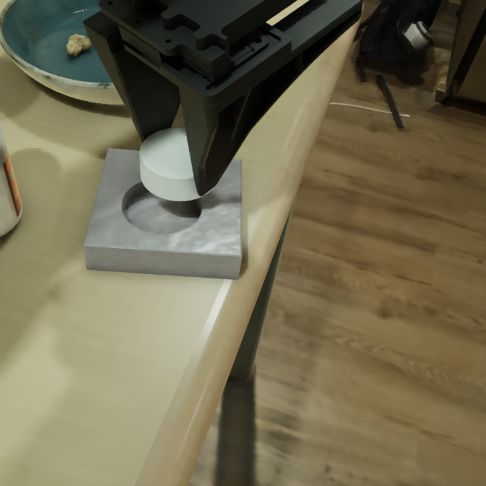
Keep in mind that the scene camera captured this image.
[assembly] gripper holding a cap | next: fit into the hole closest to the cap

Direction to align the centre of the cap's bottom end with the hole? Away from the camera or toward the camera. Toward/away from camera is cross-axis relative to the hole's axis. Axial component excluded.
Toward

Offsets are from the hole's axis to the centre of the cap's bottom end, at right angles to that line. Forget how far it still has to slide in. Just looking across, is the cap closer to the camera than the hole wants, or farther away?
farther away

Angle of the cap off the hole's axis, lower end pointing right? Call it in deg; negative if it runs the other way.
+1

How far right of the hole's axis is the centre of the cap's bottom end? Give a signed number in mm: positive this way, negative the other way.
+9.7

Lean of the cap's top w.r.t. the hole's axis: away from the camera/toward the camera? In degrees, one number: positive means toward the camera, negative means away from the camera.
0
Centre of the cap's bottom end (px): [179, 174]
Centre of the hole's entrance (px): [162, 204]
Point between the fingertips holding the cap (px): [180, 167]
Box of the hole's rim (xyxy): [121, 178, 202, 234]
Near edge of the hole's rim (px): [161, 234]
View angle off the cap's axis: 48°
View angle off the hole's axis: 46°
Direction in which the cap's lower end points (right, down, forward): [-0.09, 0.66, 0.74]
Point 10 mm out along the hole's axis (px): [162, 192]
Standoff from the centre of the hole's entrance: 15.6 mm
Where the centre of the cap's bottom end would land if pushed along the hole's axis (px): [179, 194]
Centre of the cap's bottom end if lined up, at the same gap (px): [162, 184]
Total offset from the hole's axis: 13.3 mm
